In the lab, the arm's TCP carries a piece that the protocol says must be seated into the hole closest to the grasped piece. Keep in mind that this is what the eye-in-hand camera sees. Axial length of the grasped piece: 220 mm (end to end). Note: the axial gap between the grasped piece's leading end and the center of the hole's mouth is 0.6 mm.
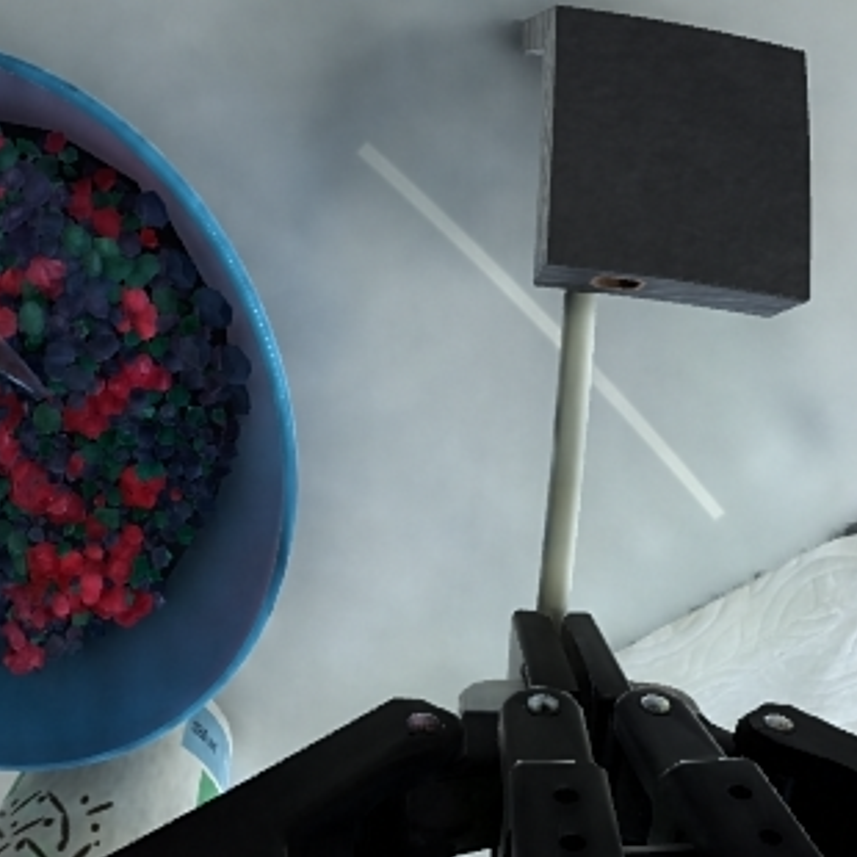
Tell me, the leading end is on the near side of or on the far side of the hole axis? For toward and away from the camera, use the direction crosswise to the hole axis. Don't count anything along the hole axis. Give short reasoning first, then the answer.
Leading end at (580, 290), hole at (617, 283)
Gap along the axis ≈ 0.6 mm
Pushed straight in, it lands at (580, 287)
Its miss has a component of 6.5 px to the far side
Scale that way ≈ 1.27 px/mm
Offset = 6.5 / 1.27 = 5.1 mm
=> far side

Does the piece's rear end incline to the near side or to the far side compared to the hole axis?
far side

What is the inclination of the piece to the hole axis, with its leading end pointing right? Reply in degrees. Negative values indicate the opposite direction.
1
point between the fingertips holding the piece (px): (543, 654)
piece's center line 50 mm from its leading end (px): (557, 557)
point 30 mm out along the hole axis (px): (606, 457)
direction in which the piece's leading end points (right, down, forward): [0.03, -0.92, -0.40]
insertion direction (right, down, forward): [0.07, -0.98, -0.17]
